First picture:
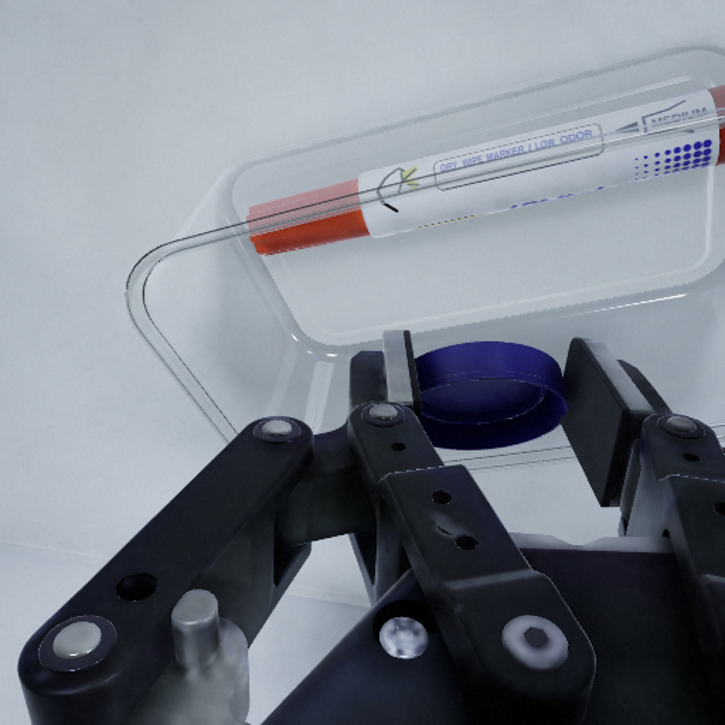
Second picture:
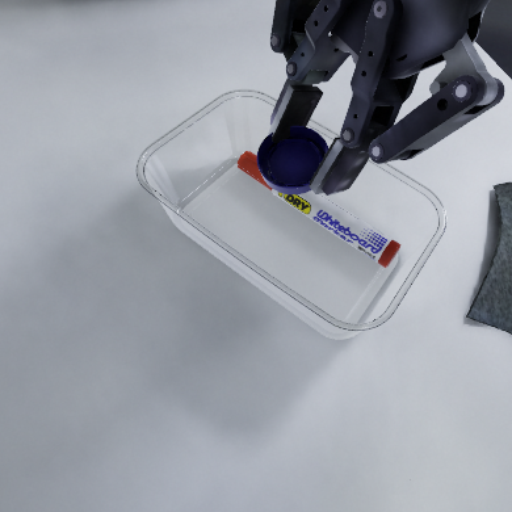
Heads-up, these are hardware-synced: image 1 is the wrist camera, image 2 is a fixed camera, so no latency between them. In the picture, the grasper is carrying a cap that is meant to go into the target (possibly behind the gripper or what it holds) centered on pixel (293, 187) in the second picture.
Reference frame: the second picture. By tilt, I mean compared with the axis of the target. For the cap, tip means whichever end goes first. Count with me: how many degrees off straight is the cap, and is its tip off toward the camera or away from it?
10.3 degrees, away from the camera.
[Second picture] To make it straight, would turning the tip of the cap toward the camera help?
Yes
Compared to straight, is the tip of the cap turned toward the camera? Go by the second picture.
No
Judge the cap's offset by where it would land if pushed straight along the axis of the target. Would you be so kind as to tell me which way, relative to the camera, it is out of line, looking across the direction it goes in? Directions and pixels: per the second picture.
Away from the camera
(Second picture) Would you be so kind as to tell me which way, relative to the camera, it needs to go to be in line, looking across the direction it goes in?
Toward the camera
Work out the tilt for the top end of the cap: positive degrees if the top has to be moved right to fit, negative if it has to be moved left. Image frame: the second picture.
+7.9°
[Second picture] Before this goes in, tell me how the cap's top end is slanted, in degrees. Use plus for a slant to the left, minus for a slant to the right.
+7.9°
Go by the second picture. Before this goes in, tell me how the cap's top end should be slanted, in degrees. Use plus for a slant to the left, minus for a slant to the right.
-7.9°
